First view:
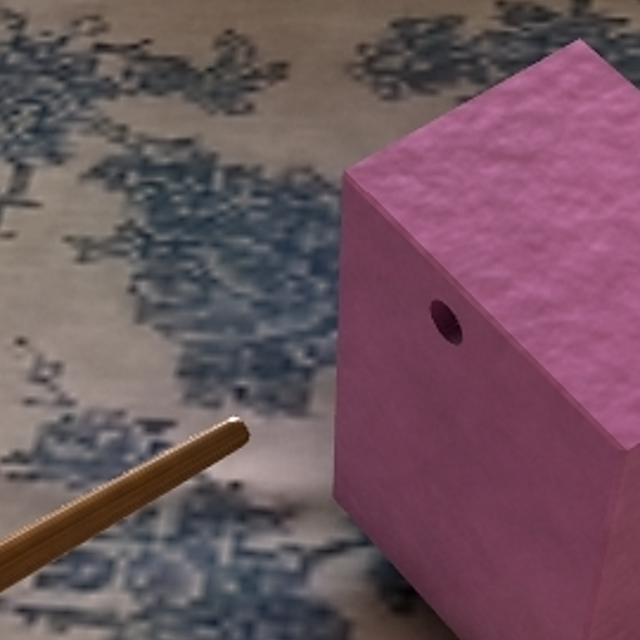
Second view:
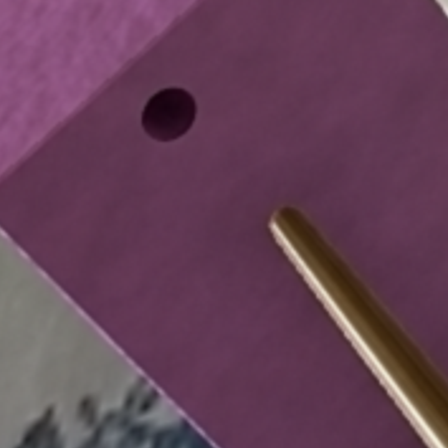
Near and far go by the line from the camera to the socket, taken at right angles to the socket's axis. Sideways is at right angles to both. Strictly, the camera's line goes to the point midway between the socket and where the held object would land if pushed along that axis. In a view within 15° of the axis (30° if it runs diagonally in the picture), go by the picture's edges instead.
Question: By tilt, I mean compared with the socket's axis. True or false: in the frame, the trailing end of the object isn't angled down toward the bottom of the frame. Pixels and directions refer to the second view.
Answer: False
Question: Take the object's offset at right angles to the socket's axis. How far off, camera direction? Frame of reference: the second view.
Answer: 3.0 mm too close to the camera.
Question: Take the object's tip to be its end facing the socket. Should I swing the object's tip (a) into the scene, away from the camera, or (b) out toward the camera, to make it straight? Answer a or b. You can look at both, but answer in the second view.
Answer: a
